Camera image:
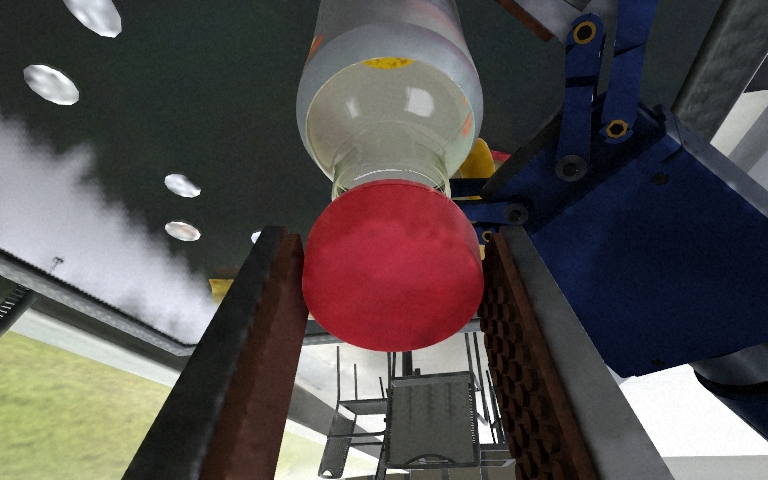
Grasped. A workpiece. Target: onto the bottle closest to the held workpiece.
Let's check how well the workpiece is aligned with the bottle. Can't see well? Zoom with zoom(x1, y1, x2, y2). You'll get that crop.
zoom(290, 130, 520, 360)
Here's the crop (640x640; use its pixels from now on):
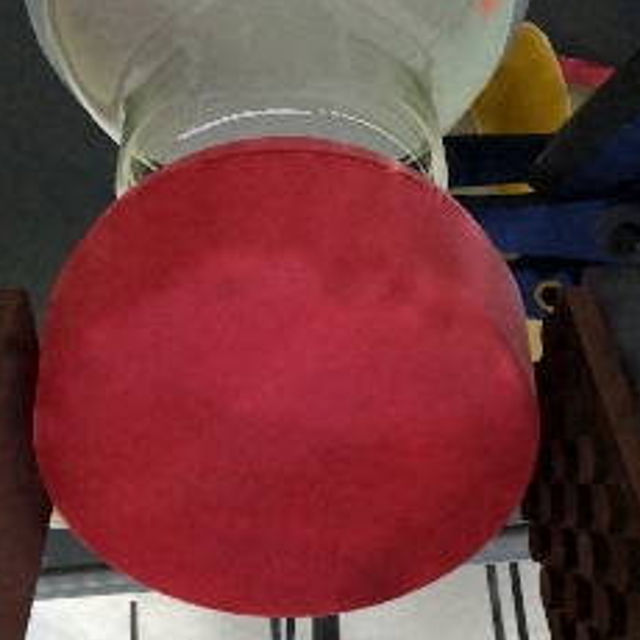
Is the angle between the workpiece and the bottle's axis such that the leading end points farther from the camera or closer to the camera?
farther
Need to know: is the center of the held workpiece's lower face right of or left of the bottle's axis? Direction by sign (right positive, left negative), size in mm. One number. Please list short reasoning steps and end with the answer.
Leading end at [283, 322], bottle at [281, 224]
Gap along the axis ≈ 11.0 mm
Pushed straight on, it lands at [281, 226]
Its miss has a component of 0.3 px right
Scale that way ≈ 10.63 px/mm
Offset = 0.3 / 10.63 = 0.0 mm
So: 0.0
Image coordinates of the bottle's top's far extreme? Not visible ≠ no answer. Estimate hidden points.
[283, 317]
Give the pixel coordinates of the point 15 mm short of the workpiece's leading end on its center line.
[285, 443]
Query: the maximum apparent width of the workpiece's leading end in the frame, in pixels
430 px
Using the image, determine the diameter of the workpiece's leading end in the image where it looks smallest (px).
344 px
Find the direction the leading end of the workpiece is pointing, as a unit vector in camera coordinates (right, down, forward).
[0.01, -0.59, 0.81]
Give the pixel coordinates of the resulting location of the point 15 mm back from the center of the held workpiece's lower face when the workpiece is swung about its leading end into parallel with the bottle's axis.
[286, 478]
